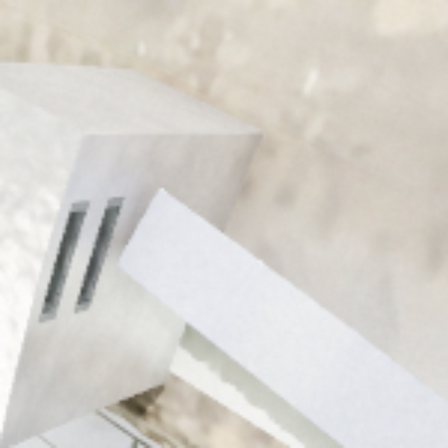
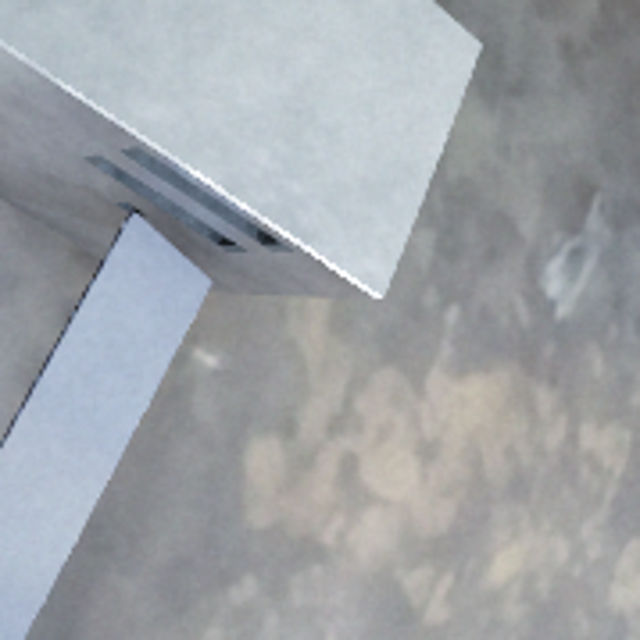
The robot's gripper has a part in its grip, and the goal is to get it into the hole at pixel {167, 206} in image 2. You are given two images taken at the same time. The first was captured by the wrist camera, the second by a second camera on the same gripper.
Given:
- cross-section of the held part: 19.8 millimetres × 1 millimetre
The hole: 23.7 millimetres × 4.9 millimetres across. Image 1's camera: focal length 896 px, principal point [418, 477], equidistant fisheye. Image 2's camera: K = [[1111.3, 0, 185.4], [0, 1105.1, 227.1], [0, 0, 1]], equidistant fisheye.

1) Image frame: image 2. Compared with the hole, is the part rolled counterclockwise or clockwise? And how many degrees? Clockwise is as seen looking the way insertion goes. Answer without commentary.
Clockwise, 12°
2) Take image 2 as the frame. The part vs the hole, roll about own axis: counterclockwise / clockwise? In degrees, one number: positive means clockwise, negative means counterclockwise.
+12
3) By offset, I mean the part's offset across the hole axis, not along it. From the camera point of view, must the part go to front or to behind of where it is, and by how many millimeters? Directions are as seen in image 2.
To front, 10.1 mm
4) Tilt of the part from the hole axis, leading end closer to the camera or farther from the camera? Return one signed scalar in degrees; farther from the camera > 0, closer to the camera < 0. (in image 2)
+5
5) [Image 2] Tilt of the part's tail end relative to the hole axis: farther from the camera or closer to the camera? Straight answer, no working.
Closer
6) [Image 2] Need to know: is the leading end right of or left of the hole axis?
Right
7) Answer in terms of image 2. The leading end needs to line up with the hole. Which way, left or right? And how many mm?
Left, 3.3 mm
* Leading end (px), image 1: [138, 227]
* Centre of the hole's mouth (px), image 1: [98, 255]
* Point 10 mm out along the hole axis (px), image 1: [130, 276]
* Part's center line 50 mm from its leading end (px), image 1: [306, 356]
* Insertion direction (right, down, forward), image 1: [-0.84, -0.53, 0.14]
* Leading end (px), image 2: [172, 247]
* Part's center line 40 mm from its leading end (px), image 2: [47, 477]
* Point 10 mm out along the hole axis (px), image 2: [138, 266]
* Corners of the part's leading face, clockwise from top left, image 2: [130, 210], [134, 211], [212, 281], [207, 281]
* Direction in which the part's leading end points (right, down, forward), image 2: [0.44, -0.82, 0.35]
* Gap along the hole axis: 2.7 mm
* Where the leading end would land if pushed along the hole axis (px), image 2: [179, 232]
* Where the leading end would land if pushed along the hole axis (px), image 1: [130, 222]
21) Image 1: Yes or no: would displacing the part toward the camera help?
Yes
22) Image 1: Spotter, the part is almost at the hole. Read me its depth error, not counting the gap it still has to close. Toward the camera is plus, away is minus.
-4.0 mm
